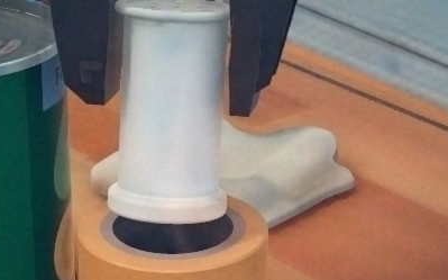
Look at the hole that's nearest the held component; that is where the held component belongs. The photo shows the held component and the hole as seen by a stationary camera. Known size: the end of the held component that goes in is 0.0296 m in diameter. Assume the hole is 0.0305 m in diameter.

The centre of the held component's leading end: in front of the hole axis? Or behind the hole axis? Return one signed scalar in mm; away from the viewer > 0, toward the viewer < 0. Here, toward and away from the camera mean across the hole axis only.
-2
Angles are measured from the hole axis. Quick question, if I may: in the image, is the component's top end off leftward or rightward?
It is off 3° rightward.
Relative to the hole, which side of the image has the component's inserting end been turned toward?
Left
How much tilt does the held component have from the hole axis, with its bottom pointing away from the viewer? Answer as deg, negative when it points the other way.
-11
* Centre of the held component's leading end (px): x=166, y=209
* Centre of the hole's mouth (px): x=172, y=226
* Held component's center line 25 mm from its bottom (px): x=171, y=110
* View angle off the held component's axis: 76°
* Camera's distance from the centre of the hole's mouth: 39.7 cm
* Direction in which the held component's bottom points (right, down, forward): [-0.06, 0.97, 0.25]
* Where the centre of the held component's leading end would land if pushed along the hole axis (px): x=167, y=229
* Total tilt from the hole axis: 12°
